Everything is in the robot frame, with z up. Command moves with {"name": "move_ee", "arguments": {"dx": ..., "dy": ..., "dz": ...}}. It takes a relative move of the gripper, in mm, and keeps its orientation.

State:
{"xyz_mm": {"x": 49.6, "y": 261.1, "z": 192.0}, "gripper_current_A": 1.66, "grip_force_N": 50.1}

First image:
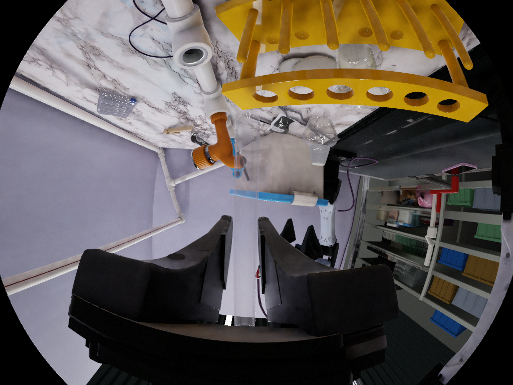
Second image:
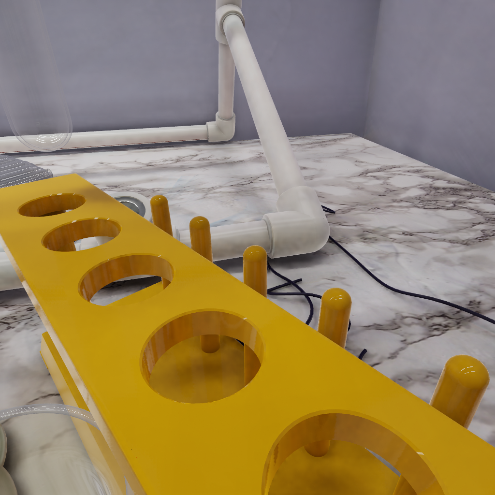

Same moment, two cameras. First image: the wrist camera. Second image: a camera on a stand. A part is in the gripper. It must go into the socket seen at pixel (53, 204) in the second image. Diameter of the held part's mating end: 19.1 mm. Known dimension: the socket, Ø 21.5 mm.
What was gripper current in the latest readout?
1.66 A
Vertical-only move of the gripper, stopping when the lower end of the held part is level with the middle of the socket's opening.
{"name": "move_ee", "arguments": {"dx": 0.0, "dy": 0.0, "dz": -16.6}}
